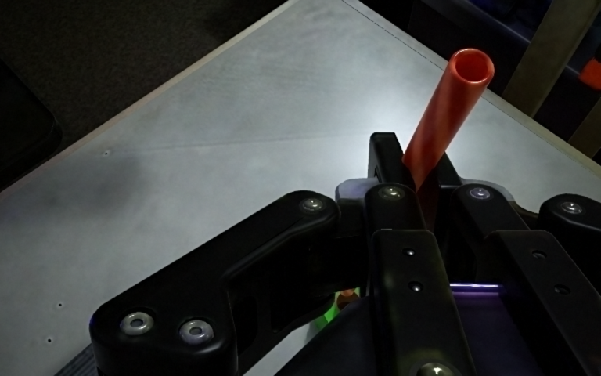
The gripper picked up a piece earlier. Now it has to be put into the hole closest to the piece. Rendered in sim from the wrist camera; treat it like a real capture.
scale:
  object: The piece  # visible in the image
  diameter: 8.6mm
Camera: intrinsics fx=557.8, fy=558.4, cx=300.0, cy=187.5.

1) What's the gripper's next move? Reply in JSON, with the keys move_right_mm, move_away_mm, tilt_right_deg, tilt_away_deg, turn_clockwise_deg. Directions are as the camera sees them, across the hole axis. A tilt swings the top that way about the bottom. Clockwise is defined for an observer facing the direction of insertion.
{"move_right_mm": 2.8, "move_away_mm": -5.3, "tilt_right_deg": -4, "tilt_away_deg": 9, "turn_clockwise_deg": 0}
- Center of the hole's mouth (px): [348, 302]
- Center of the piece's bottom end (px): [346, 288]
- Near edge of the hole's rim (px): [346, 313]
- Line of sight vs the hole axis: 19°
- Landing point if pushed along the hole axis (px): [345, 292]
